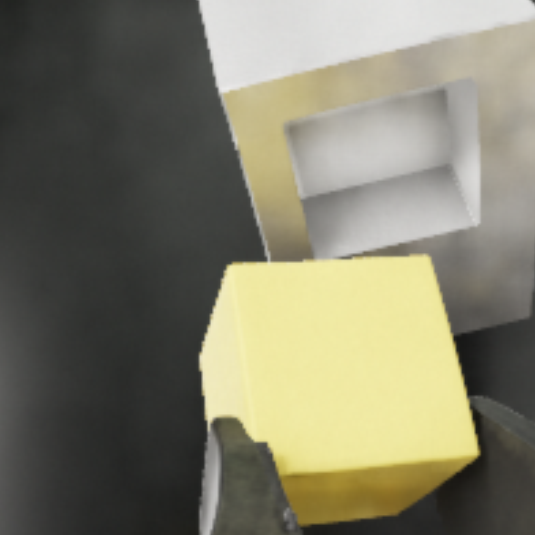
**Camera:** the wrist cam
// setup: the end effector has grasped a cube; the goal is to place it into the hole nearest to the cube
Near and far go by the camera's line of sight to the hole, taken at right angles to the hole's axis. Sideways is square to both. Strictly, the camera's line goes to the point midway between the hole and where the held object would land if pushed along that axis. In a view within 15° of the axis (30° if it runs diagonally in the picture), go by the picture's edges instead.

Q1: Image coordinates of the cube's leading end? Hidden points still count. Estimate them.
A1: [307, 308]

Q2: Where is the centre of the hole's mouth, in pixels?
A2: [391, 175]

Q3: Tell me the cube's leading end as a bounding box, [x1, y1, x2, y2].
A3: [197, 252, 432, 355]

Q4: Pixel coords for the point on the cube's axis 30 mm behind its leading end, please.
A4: [337, 475]

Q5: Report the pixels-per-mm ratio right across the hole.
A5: 5.0

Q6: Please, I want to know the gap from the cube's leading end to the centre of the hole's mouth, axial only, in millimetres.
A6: 25.6 mm

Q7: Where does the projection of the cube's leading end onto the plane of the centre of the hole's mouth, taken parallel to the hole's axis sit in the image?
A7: [286, 211]

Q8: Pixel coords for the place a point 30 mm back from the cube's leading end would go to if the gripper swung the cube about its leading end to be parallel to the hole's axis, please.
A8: [335, 455]

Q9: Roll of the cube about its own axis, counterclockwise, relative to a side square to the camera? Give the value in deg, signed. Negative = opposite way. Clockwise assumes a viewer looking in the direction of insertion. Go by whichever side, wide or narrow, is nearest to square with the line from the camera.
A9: -20

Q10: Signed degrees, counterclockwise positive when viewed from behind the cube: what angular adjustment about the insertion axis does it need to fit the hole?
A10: +20

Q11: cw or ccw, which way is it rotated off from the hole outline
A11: cw

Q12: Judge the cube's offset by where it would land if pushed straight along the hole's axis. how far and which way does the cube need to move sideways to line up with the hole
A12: 21.9 mm right

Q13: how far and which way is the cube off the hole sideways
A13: 21.9 mm left

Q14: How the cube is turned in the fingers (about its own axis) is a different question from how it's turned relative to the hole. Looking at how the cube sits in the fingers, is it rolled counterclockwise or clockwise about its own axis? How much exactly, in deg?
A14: Counterclockwise, 1°

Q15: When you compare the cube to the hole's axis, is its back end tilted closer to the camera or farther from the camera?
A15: Farther

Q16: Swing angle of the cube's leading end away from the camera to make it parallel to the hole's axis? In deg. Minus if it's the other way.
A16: 15
